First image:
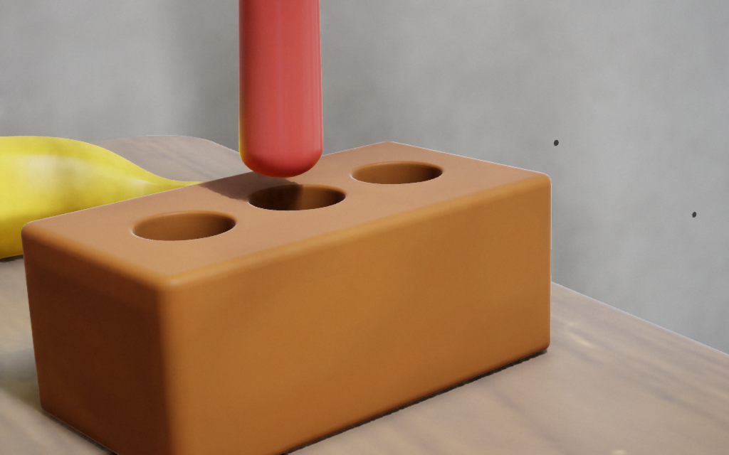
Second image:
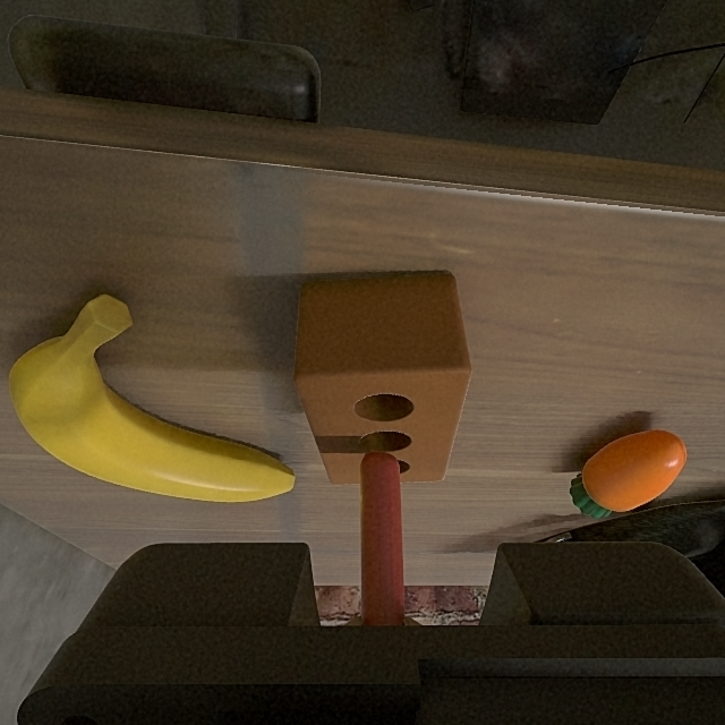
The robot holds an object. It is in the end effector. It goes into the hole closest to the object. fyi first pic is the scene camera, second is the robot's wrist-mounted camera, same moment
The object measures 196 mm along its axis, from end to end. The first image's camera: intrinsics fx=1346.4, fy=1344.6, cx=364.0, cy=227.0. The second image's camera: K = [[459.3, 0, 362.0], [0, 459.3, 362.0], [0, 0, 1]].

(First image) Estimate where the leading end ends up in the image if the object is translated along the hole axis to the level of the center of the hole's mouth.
(282, 197)
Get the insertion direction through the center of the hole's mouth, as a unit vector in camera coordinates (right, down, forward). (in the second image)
[-0.02, -0.83, 0.56]
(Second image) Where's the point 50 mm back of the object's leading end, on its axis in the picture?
(370, 598)
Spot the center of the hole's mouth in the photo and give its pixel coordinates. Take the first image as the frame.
(296, 197)
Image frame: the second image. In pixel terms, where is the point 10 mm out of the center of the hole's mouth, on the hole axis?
(386, 466)
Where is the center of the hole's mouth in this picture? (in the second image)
(385, 442)
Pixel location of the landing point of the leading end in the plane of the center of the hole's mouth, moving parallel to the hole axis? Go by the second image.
(378, 444)
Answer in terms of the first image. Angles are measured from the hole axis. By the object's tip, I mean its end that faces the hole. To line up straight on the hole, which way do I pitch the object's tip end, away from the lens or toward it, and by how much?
Away from the lens, 6°
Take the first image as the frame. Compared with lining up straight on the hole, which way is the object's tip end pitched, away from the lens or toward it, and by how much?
Toward the lens, 6°
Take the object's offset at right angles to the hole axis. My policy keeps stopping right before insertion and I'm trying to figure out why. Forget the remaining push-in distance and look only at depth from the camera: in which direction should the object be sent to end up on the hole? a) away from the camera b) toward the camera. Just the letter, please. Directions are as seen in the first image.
b
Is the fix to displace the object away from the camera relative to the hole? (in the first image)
No
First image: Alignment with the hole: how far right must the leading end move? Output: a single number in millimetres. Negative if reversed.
2.9
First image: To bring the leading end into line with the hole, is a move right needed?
Yes
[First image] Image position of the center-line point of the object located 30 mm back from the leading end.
(275, 30)
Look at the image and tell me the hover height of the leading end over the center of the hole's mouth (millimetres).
4.3 mm
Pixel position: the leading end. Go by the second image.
(379, 454)
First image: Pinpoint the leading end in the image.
(281, 176)
